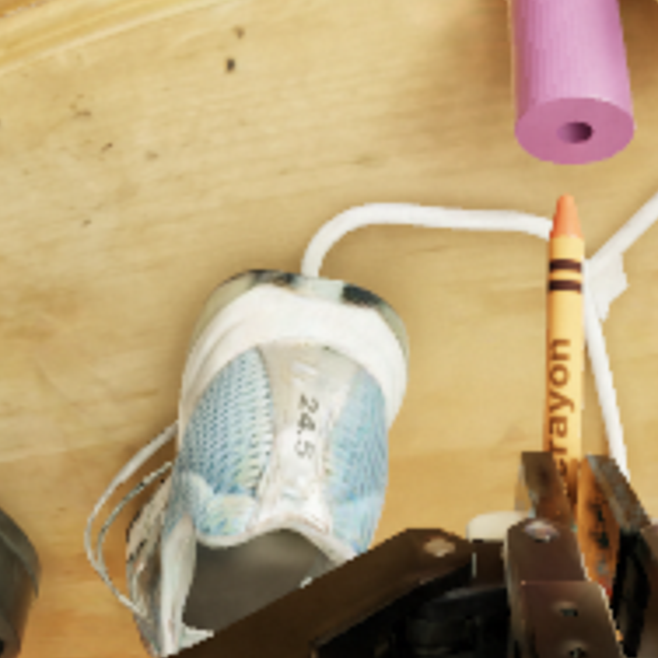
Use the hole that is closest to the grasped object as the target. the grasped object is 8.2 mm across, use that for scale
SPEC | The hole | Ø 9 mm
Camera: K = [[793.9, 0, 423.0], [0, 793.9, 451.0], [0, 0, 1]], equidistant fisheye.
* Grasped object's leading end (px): [565, 195]
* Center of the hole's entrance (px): [574, 132]
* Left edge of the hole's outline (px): [556, 133]
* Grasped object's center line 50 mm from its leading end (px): [562, 412]
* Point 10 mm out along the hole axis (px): [577, 166]
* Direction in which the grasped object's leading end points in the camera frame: [0.04, -1.00, 0.02]
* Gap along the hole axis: 18 mm
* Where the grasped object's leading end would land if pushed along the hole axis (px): [561, 133]
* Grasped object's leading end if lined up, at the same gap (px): [579, 195]
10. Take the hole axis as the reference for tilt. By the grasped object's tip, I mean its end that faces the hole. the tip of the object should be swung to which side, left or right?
left
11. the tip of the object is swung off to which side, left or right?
right
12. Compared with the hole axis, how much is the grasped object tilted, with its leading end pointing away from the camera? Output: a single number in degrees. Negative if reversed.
-11
